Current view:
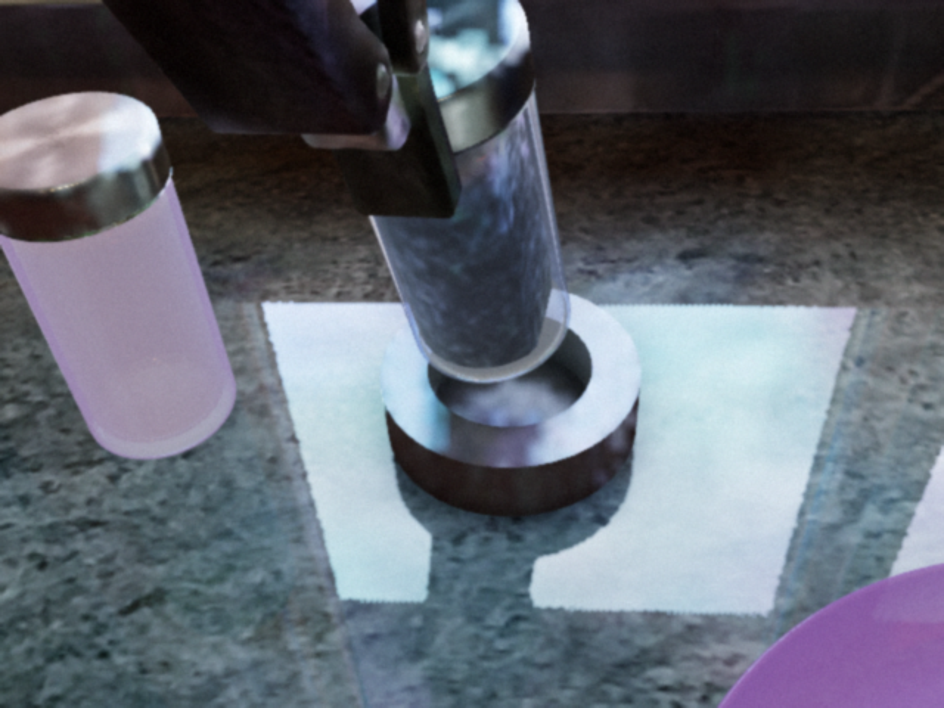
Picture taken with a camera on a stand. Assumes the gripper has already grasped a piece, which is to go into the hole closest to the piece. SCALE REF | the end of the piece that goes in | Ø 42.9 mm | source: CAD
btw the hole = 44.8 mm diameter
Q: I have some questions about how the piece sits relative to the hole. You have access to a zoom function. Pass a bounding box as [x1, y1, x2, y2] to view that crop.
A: [170, 30, 610, 470]
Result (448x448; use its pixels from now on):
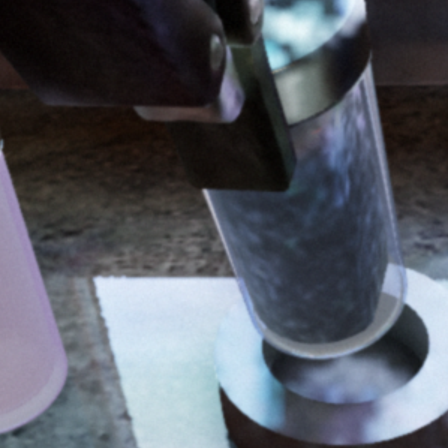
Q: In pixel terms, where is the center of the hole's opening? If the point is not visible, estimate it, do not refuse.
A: [345, 341]
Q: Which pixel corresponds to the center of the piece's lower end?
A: [328, 299]
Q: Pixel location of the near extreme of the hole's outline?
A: [348, 403]
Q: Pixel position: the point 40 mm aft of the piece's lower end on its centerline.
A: [300, 193]
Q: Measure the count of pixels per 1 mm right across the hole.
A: 3.7
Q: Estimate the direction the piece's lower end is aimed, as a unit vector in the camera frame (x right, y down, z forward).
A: [0.19, 0.60, 0.78]
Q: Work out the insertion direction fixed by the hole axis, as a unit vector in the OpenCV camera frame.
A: [0.05, 0.73, 0.69]
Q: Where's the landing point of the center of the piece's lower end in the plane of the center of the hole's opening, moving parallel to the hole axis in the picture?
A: [330, 320]
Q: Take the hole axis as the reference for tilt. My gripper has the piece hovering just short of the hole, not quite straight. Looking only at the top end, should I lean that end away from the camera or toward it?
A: Away from the camera.
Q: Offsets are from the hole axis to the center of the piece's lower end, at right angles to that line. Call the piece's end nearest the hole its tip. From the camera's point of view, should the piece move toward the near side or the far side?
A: Toward the near side.
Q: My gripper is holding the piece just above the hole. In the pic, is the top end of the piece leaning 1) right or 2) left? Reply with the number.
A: 2
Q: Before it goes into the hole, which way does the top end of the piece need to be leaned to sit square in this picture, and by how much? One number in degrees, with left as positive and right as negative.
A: -8°
